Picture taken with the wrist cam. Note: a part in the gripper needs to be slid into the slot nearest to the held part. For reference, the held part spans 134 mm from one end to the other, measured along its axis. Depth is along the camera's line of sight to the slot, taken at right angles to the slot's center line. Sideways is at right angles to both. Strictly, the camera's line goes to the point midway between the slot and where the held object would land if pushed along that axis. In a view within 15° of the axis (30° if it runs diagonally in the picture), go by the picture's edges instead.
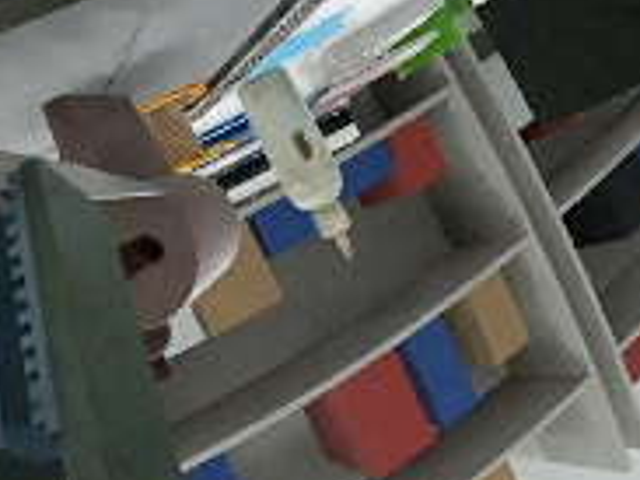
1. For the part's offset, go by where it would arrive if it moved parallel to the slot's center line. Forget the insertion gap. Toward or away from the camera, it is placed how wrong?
Too much toward the camera
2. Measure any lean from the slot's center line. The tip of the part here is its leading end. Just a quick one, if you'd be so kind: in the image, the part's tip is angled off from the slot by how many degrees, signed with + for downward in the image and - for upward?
+9.6°
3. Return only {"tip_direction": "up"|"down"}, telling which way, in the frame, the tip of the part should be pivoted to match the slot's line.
{"tip_direction": "up"}
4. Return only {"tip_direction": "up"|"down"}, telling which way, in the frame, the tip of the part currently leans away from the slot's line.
{"tip_direction": "down"}
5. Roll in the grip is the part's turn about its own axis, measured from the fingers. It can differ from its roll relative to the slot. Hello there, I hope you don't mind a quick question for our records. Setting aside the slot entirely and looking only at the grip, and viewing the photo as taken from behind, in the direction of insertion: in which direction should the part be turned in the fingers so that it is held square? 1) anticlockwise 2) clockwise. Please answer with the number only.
2
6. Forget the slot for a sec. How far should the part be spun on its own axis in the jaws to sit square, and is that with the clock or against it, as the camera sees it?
5.0 degrees with the clock
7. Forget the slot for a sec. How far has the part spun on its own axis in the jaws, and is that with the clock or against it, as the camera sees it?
5.0 degrees against the clock
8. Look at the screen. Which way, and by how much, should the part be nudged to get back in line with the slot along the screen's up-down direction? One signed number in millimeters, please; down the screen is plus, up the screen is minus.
+11.4 mm
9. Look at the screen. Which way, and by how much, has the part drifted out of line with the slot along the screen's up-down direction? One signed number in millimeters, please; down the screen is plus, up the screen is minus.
-11.4 mm
